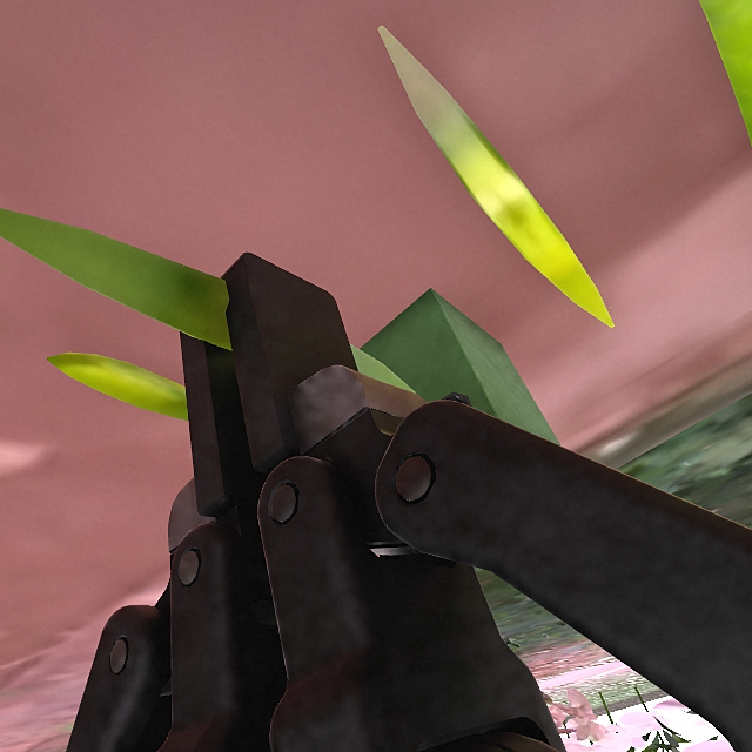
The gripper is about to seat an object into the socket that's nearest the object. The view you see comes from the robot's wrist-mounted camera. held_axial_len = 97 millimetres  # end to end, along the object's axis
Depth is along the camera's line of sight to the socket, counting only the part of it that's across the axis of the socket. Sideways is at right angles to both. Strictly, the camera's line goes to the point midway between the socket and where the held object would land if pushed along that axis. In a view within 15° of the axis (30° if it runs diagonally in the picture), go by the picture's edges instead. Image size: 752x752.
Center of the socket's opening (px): (451, 415)
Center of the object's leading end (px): (414, 394)
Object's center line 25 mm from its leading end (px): (347, 366)
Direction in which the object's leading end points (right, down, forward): [0.62, 0.26, 0.74]
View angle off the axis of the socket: 38.6°
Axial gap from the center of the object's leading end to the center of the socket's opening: 18.5 mm
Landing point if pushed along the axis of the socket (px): (456, 417)
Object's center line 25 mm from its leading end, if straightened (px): (345, 356)

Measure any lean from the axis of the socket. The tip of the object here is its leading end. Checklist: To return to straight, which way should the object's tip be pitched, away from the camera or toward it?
The tip should be pitched 5.1° toward the camera.

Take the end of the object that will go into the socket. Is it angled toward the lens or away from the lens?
Away from the lens

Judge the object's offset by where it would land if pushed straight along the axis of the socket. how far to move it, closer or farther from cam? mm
farther, 1.7 mm

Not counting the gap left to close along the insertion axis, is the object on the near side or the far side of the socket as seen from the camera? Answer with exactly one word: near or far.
near

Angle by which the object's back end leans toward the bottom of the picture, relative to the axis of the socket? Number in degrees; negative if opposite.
4.1

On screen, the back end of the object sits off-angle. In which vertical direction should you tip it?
Up
